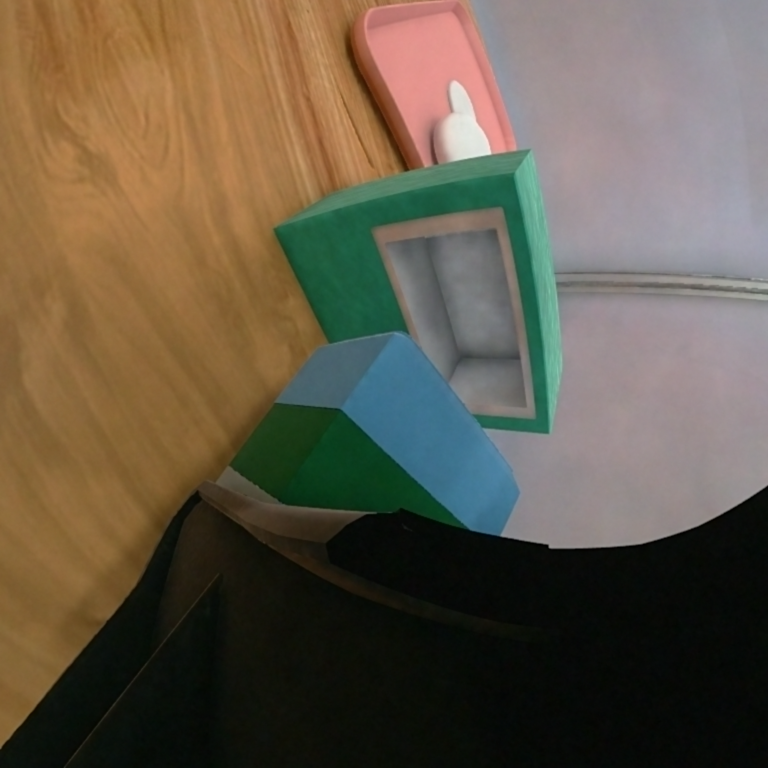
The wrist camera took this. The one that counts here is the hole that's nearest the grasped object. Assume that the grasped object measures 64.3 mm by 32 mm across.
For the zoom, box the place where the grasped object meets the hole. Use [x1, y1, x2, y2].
[180, 120, 590, 530]
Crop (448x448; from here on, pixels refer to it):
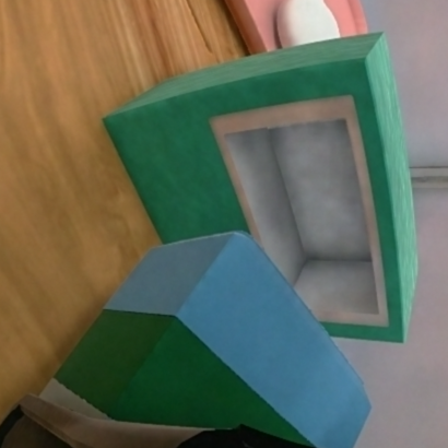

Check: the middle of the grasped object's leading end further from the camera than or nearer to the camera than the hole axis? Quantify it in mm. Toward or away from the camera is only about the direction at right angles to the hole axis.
3 mm further

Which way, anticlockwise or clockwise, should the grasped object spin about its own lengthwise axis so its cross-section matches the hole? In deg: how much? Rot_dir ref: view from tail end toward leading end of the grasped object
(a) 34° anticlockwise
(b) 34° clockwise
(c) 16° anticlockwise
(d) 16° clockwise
d

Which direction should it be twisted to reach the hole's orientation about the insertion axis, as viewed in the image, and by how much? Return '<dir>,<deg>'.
clockwise,16

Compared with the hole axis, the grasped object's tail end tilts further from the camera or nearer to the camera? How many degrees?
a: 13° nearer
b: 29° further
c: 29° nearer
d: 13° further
d

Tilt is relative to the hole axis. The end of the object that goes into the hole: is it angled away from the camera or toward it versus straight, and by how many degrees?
Toward the camera, 13°

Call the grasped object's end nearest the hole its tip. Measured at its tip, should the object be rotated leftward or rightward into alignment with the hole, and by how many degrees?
Leftward, 4°

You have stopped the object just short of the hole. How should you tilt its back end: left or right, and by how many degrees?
Right, 4°
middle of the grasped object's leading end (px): (277,318)
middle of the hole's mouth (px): (310,230)
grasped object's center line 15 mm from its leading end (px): (248,367)
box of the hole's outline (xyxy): [223, 117, 379, 314]
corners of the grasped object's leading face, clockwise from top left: (172,239), (246,224), (369,387), (295,374)
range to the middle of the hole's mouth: 12.6 cm
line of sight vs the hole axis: 39°

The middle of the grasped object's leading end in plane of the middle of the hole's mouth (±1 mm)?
no
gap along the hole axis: 33 mm
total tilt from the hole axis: 13°
